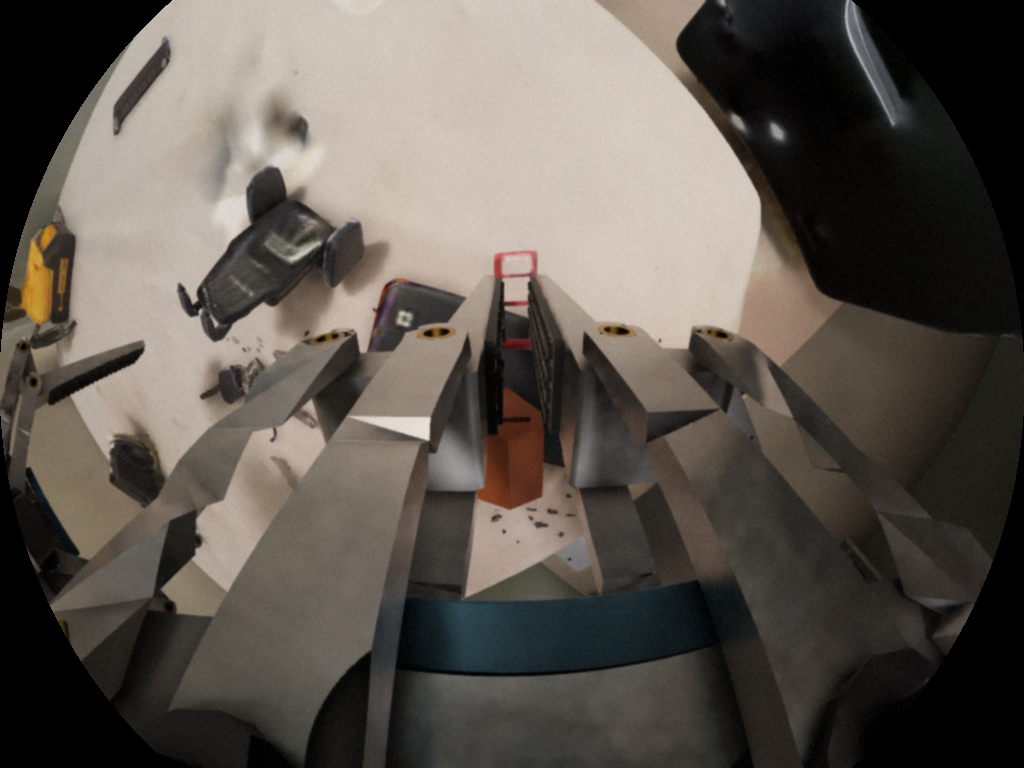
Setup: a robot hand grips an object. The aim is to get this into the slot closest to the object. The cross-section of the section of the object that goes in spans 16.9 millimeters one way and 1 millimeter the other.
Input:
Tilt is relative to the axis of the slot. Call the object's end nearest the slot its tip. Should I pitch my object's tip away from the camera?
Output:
No.
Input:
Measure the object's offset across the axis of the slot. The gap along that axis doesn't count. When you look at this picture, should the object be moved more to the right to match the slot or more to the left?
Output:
left
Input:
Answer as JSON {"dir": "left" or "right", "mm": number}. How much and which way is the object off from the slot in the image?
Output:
{"dir": "right", "mm": 4.0}
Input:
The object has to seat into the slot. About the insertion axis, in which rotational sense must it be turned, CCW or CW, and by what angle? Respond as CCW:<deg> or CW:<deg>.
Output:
CCW:5
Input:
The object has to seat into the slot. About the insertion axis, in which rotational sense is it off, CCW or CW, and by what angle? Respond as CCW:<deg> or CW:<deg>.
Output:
CW:5
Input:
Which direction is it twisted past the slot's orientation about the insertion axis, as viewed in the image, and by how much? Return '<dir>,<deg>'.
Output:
clockwise,5
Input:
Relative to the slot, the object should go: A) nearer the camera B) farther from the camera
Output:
B
